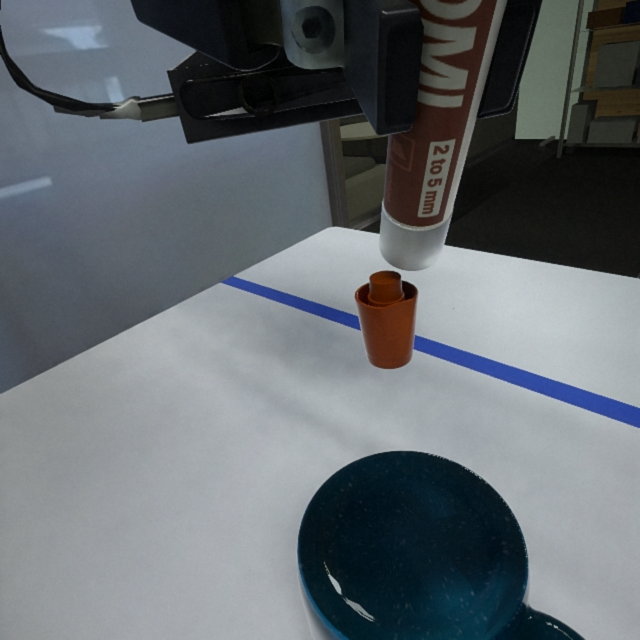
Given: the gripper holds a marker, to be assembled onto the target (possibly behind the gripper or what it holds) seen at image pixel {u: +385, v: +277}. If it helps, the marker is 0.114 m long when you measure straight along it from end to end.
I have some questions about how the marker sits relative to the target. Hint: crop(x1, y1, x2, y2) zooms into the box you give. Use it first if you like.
crop(290, 160, 480, 350)
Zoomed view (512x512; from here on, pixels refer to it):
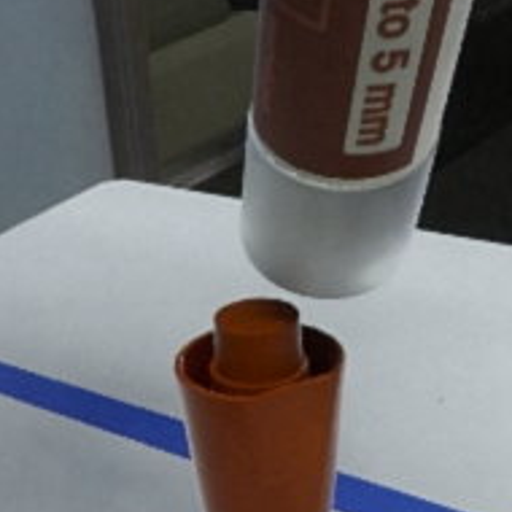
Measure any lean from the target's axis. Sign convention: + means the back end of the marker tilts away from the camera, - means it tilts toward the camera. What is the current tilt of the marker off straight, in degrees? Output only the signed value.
-27
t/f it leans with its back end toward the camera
true
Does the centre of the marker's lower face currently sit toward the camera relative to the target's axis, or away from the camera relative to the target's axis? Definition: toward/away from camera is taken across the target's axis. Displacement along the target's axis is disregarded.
away
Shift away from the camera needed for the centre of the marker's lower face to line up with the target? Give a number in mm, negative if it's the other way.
-3.6
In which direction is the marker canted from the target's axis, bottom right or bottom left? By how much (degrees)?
left, 6°
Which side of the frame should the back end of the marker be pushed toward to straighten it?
Left
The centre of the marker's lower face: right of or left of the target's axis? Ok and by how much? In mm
right, 7.4 mm
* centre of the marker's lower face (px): (324,233)
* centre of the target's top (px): (256,315)
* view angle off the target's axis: 64°
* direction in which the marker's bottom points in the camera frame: [0.06, 0.52, 0.85]
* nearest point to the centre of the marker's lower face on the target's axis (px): (252,251)
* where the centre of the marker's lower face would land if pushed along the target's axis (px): (325,297)
